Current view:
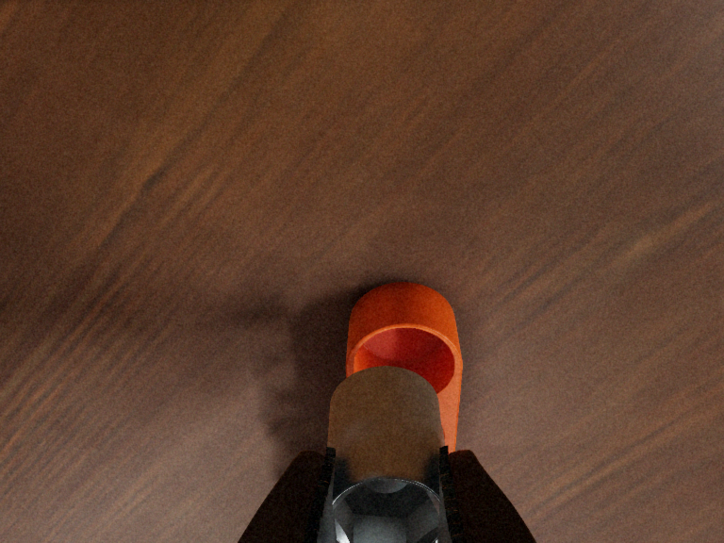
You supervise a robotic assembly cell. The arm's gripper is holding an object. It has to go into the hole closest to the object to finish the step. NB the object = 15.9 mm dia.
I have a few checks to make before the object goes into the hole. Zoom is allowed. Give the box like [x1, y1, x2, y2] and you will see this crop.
[180, 153, 570, 543]
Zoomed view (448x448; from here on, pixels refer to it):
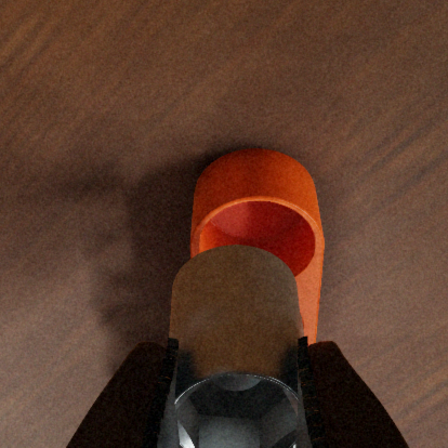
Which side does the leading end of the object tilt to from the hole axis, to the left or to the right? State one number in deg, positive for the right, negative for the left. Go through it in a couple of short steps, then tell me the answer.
Leading end at (234,290)
20 mm back along its center line: (238,417)
If it were straight, that would be at (236,423)
The difference has a component of 2.4 px to the right
At about 9.27 px/mm, that's 2.4 / 9.27 = 0.3 mm
Its rear end leans asin(0.3 / 20) = 1° that way, so its leading end points to the left
Final answer: -1
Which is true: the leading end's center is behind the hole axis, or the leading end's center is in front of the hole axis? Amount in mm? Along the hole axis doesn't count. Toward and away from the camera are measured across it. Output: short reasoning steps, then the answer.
Leading end at (234,290), hole at (257,246)
Gap along the axis ≈ 11.5 mm
Pushed straight in, it lands at (233,230)
Its miss has a component of 16.3 px toward the viewer
Scale that way ≈ 5.43 px/mm
Offset = 16.3 / 5.43 = 3.0 mm
Final answer: in front, 3.0 mm
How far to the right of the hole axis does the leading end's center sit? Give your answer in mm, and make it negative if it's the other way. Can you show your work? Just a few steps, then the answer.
Leading end at (234,290), hole at (257,246)
Gap along the axis ≈ 11.5 mm
Pushed straight in, it lands at (233,230)
Its miss has a component of 22.8 px to the left
Scale that way ≈ 7.24 px/mm
Offset = 22.8 / 7.24 = 3.1 mm
Final answer: -3.1
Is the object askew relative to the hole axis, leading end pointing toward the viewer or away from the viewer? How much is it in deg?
away, 3°
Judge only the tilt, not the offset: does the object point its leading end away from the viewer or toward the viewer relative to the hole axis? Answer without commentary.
away
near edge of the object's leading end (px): (232,241)
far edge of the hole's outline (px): (257,287)
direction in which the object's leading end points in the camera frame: [0.00, -0.54, 0.84]
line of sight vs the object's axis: 42°
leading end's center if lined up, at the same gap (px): (259,306)
